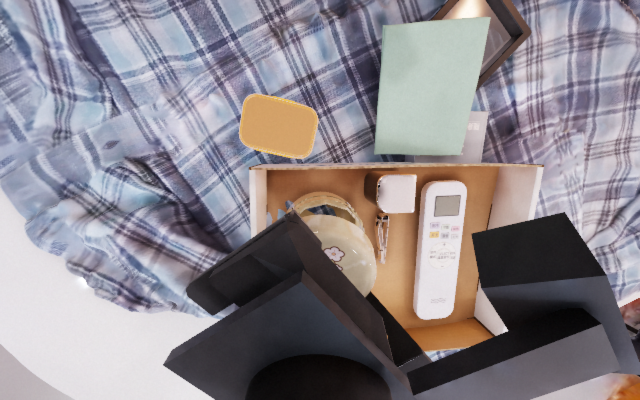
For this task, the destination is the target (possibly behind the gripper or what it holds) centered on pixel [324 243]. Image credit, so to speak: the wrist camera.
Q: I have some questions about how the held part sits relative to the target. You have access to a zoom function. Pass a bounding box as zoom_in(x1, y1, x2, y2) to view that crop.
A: zoom_in(260, 130, 450, 320)
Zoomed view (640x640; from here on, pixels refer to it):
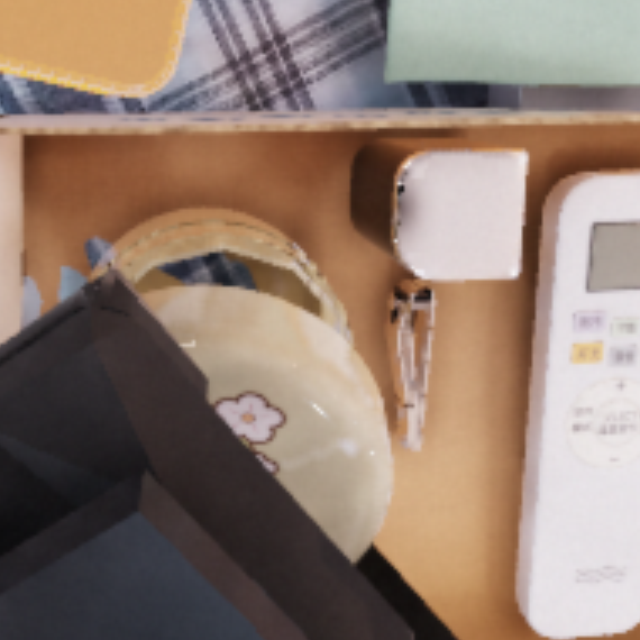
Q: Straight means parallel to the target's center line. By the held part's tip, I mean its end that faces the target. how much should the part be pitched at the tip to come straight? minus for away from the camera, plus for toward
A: -12°
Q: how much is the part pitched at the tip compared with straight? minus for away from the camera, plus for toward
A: +12°
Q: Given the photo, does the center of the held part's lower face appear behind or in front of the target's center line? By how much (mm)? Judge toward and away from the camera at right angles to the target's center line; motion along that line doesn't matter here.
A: 3 mm behind
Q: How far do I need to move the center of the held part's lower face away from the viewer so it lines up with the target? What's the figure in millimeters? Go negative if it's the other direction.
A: -3
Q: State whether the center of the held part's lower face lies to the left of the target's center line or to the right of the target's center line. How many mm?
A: 4 mm left
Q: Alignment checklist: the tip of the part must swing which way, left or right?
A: left
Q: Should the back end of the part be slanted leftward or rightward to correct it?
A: It should be slanted rightward.
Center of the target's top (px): (217, 382)
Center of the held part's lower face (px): (213, 431)
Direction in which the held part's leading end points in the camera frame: [0.10, -0.45, 0.89]
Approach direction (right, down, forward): [-0.09, -0.22, 0.97]
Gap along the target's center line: 19 mm
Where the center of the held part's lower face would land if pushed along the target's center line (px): (205, 396)
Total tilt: 18 degrees
